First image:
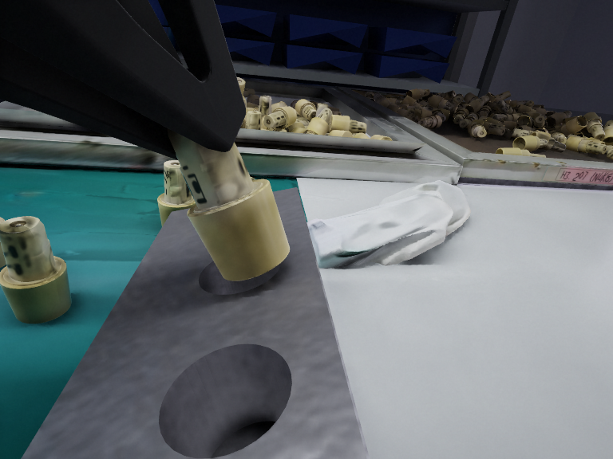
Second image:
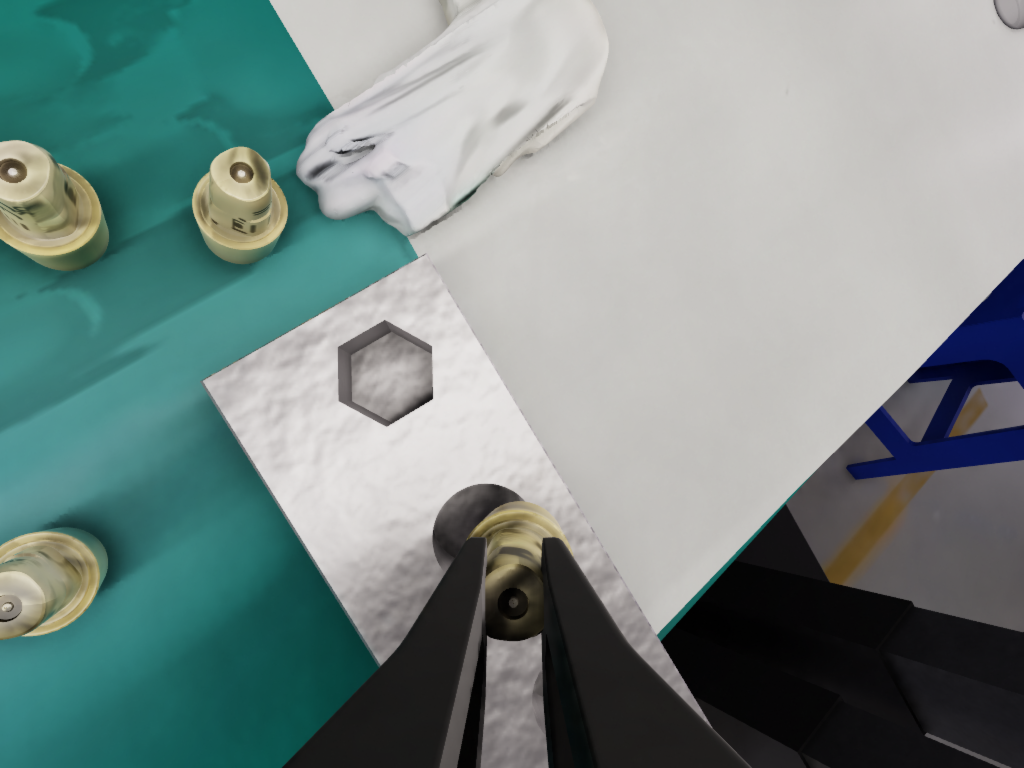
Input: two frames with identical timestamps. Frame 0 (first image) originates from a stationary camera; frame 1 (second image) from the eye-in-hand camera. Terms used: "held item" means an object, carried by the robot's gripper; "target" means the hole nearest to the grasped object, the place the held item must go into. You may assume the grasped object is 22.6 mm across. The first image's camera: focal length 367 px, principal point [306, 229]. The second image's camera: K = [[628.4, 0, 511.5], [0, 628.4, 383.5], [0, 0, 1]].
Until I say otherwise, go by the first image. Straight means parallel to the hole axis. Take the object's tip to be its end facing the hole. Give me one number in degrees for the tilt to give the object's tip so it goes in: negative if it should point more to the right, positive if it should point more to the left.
+8°

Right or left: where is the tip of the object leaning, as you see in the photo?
right

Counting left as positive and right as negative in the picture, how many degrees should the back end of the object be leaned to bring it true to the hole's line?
-8°

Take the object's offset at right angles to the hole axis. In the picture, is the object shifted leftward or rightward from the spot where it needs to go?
It's shifted rightward.

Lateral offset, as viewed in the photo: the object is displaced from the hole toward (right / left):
Right

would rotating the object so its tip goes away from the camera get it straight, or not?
yes

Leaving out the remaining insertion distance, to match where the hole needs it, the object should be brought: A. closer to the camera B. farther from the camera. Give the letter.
B

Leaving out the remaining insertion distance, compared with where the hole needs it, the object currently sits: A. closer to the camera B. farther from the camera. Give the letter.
A
